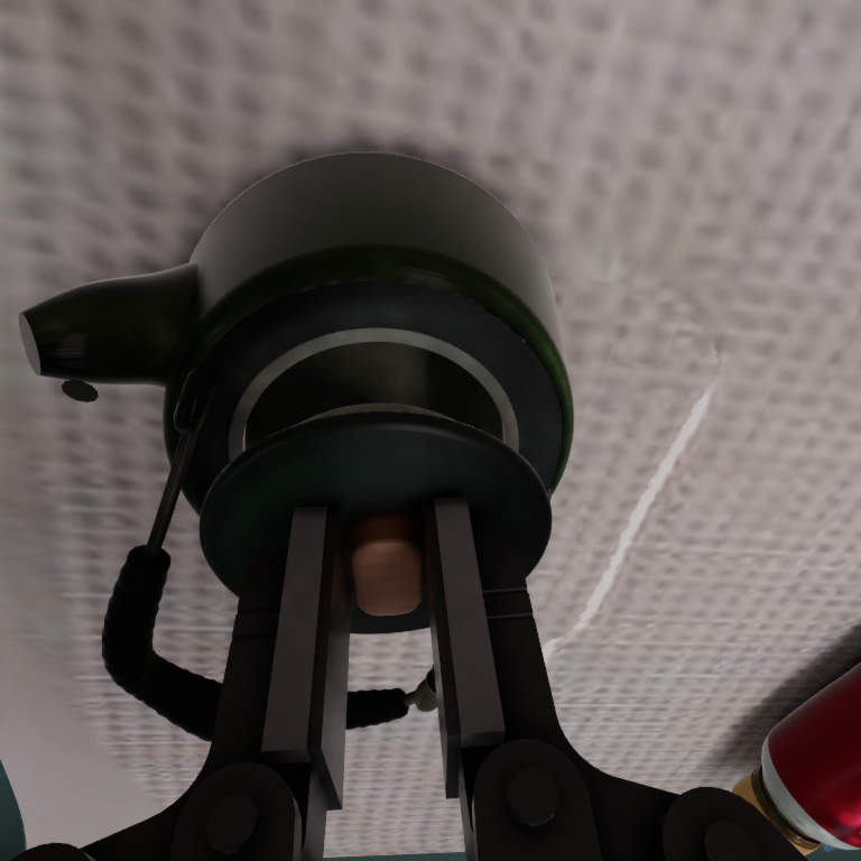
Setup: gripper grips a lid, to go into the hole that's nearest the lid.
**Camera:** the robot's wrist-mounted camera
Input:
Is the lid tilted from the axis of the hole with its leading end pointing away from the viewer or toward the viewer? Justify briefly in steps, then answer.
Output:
Leading end at (379, 492)
20 mm back along its center line: (381, 582)
If it were straight, that would be at (382, 571)
The difference has a component of 11.9 px away from the viewer
At about 4.06 px/mm, that's 11.9 / 4.06 = 2.9 mm
Its rear end leans asin(2.9 / 20) = 8° that way, so its leading end points toward the viewer
Final answer: Toward
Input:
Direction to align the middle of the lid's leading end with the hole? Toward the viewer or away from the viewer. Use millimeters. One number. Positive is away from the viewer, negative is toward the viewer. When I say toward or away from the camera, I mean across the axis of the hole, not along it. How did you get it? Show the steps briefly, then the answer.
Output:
Leading end at (379, 492), hole at (377, 459)
Gap along the axis ≈ 10.5 mm
Pushed straight in, it lands at (377, 458)
Its miss has a component of 0.9 px toward the viewer
Scale that way ≈ 3.83 px/mm
Offset = 0.9 / 3.83 = 0.2 mm
Final answer: +0.2
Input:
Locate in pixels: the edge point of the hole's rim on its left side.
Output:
(242, 465)
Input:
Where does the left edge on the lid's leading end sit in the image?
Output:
(254, 496)
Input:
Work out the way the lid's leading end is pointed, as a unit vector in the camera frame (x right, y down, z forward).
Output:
[-0.08, -0.69, 0.72]
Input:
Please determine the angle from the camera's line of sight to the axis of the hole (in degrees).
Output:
38
